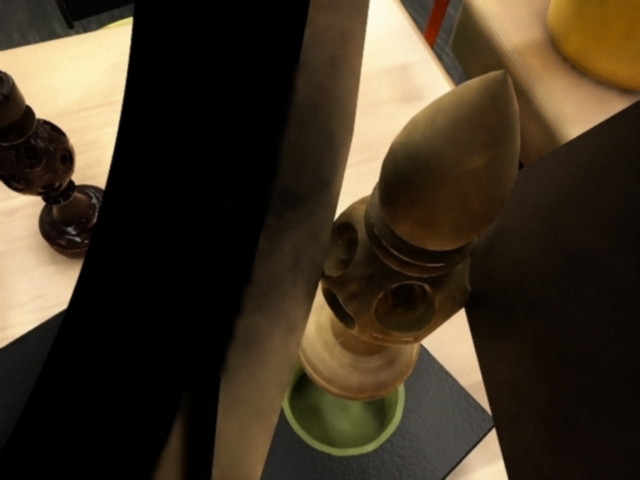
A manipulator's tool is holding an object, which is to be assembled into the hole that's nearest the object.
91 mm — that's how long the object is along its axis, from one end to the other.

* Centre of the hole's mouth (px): (342, 388)
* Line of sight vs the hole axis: 13.0°
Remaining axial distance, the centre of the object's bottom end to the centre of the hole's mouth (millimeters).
Can't tell exactly when looking along the axis: roughly 18 to 34 mm. A side view would help.
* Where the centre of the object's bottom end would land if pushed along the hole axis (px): (347, 367)
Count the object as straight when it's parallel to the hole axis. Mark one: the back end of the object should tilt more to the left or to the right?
left
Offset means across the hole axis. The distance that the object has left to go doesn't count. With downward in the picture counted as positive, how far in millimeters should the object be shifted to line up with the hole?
+6.1 mm
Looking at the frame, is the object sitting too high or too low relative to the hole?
Too high
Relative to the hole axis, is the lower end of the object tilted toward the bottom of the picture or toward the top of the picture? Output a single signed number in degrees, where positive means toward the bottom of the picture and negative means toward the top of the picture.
-3.1
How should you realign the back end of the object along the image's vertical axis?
Tilt it up
